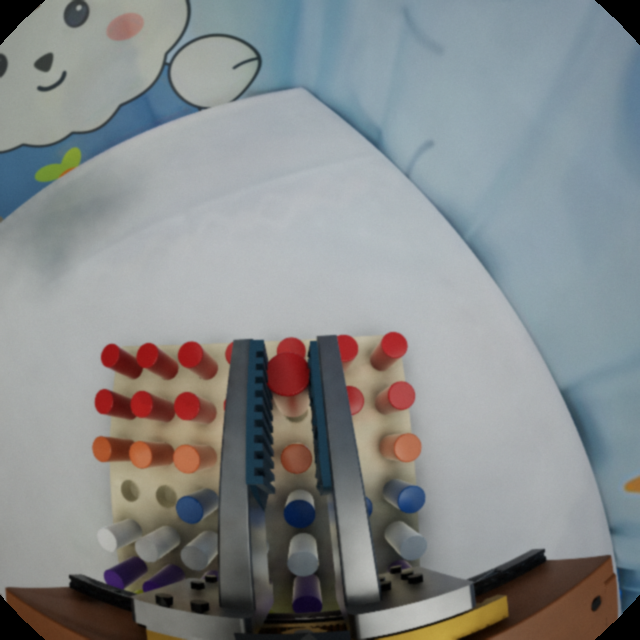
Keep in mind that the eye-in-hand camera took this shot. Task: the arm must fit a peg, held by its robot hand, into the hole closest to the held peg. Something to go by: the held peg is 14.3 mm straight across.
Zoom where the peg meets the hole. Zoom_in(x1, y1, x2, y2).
zoom_in(250, 340, 350, 440)
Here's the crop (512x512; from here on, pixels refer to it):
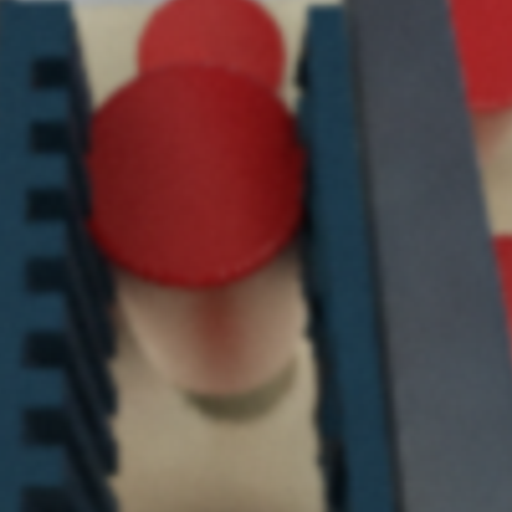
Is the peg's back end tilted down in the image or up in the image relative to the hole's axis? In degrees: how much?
5° up
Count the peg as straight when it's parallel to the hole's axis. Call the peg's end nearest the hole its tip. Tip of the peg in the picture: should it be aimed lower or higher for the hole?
higher
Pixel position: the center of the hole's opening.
[232, 359]
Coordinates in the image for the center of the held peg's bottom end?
[220, 314]
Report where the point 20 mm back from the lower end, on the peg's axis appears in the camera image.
[208, 255]
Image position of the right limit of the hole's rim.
[296, 360]
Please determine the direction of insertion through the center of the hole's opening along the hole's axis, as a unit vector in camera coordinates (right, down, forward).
[-0.05, 0.40, 0.92]
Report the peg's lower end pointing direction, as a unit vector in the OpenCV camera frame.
[-0.05, 0.47, 0.88]
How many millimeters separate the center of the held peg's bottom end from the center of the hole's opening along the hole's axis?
Hard to tell from nearly end-on: probably 33 to 50 mm. A side view would settle it.
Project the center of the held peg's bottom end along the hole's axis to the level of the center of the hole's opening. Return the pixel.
[234, 359]
